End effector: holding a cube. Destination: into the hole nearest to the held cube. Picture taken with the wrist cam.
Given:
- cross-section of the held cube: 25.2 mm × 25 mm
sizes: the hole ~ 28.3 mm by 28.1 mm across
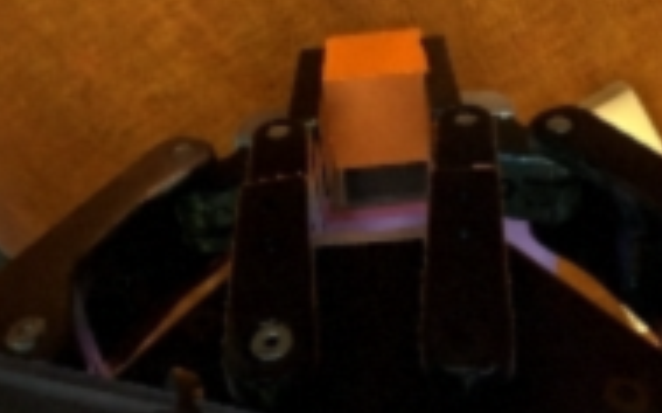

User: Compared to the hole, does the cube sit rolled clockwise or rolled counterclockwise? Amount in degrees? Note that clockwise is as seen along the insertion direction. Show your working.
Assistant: Across its leading end, its midline runs from (337, 142) to (430, 133)
Matched to the hole, that would run from (337, 143) to (430, 133)
So it's rolled about 1° clockwise
=> Clockwise, 1°
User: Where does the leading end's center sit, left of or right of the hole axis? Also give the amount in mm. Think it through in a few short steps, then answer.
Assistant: Leading end at (383, 138), hole at (389, 174)
Gap along the axis ≈ 13.3 mm
Pushed straight in, it lands at (388, 181)
Its miss has a component of 2.3 px left
Scale that way ≈ 3.63 px/mm
Offset = 2.3 / 3.63 = 0.6 mm
=> Left, 0.6 mm
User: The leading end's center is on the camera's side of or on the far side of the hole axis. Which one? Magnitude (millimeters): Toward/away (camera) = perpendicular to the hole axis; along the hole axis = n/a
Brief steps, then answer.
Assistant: Leading end at (383, 138), hole at (389, 174)
Gap along the axis ≈ 13.3 mm
Pushed straight in, it lands at (388, 181)
Its miss has a component of 7.5 px towards the camera
Scale that way ≈ 1.83 px/mm
Offset = 7.5 / 1.83 = 4.1 mm
=> Camera's side, 4.1 mm
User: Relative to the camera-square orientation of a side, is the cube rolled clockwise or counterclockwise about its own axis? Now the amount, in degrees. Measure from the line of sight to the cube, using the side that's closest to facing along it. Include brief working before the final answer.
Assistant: Across its leading end, its midline runs from (337, 142) to (430, 133)
Square to the camera, that would run from (337, 143) to (430, 132)
So it's rolled about 1° clockwise
=> Clockwise, 1°
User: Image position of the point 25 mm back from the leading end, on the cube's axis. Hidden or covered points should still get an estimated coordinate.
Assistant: (374, 53)
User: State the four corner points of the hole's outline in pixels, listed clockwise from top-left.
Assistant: (340, 155), (434, 145), (446, 195), (338, 206)
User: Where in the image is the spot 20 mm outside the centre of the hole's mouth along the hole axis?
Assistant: (383, 108)
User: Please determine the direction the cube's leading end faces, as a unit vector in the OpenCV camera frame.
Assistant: [0.10, 0.89, 0.44]
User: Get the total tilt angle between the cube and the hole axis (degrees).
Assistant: 6°
